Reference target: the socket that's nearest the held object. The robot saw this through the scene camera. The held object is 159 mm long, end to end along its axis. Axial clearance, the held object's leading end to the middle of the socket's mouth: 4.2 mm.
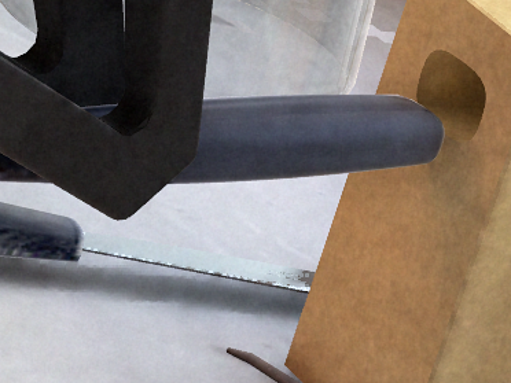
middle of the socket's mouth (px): [450, 95]
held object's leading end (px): [424, 128]
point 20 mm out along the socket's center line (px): [337, 88]
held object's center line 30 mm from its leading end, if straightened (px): [252, 118]
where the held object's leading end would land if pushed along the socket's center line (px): [448, 129]
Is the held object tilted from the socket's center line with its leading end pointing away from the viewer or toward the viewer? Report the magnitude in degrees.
away, 9 degrees
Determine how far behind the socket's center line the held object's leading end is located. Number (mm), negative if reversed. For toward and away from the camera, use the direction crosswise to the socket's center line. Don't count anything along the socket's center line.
0.2
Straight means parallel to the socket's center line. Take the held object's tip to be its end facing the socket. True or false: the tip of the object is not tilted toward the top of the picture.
False
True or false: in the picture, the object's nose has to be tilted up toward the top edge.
False
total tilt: 10 degrees
